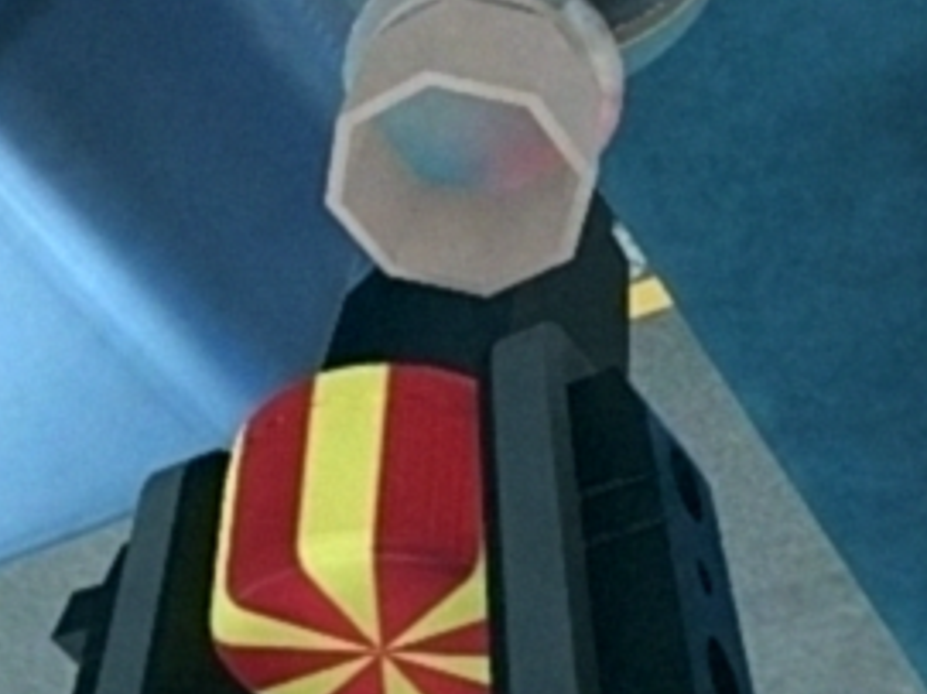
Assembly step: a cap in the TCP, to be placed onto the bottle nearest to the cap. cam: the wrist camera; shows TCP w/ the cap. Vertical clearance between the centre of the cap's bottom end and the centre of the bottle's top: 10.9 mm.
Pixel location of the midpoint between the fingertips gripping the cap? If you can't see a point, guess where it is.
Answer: (393, 499)
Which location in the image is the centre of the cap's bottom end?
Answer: (396, 472)
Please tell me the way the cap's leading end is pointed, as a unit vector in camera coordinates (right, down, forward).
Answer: [-0.01, -0.56, 0.83]
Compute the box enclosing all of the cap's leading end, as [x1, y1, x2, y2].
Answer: [233, 362, 557, 566]
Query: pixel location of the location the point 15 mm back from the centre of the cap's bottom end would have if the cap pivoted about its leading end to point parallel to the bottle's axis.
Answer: (364, 610)
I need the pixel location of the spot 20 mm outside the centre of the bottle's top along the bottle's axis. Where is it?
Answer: (422, 339)
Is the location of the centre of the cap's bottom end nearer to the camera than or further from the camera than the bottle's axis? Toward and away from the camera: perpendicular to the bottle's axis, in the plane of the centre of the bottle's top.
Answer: further
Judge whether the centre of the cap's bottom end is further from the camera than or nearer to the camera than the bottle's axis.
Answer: further
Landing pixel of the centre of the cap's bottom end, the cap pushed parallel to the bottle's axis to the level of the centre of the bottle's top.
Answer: (415, 389)
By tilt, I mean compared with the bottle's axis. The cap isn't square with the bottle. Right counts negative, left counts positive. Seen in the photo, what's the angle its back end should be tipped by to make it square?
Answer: 7°
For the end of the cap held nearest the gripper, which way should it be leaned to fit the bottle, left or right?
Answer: left
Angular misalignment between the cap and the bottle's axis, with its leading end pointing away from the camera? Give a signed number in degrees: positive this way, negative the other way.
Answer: -3
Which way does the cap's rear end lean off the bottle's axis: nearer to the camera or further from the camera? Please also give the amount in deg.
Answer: further, 3°
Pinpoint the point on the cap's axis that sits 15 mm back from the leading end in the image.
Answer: (384, 618)
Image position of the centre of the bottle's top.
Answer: (457, 189)
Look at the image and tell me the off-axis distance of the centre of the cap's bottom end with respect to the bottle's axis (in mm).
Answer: 27.0 mm
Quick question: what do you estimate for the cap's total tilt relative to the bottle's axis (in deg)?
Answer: 7°
